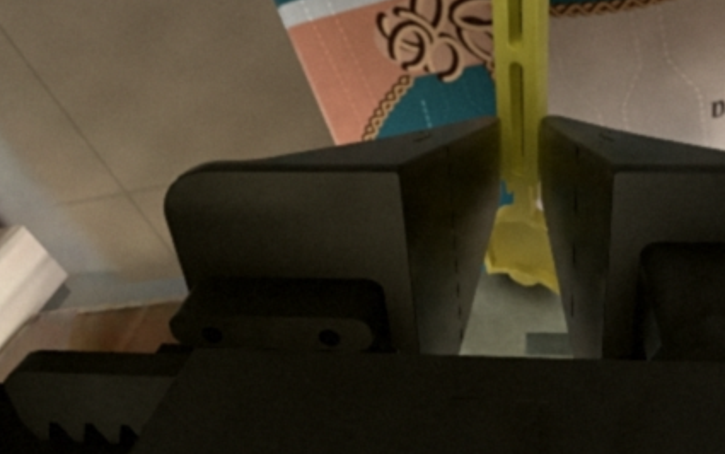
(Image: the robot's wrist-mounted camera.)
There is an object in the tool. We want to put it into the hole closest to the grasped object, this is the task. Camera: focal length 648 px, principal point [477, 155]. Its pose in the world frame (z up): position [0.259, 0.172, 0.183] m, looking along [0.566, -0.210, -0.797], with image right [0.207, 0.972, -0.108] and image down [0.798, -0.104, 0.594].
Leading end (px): [526, 279]
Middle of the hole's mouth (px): [576, 344]
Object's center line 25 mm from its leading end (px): [525, 207]
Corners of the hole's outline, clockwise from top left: [525, 332], [627, 333], [629, 357], [524, 355]
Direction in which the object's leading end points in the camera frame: [0.06, 0.80, 0.60]
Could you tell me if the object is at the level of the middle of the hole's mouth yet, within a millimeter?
No
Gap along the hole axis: 8.3 mm
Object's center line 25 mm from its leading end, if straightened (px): [517, 206]
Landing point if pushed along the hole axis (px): [528, 300]
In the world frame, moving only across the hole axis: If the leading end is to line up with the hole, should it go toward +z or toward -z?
+z
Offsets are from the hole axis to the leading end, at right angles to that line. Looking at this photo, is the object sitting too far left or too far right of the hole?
It's sitting too far left.
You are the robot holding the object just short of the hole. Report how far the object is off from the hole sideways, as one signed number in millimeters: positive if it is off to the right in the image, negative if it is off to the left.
-11.1 mm
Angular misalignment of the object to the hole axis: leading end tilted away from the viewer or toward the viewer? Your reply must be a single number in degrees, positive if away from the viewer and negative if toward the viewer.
1
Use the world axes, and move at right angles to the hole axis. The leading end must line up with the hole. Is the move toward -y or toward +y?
+y
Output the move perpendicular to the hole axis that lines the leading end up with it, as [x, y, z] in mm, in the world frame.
[1.0, 12.4, 14.2]
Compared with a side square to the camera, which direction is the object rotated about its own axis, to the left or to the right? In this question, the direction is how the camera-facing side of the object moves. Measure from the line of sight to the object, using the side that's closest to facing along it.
Left
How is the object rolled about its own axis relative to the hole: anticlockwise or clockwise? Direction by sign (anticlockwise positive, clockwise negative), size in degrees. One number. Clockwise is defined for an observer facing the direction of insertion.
-18
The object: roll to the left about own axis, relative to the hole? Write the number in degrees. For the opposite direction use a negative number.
18
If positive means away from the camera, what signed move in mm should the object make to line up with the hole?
-15.2 mm
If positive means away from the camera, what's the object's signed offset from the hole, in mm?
+15.2 mm
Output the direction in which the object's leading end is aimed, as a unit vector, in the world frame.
[0.99, -0.16, -0.01]
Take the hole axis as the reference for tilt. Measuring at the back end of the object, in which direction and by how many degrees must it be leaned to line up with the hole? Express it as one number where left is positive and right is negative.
+4°
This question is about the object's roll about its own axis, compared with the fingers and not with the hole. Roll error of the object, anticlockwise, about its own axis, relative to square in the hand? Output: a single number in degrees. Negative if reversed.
-20
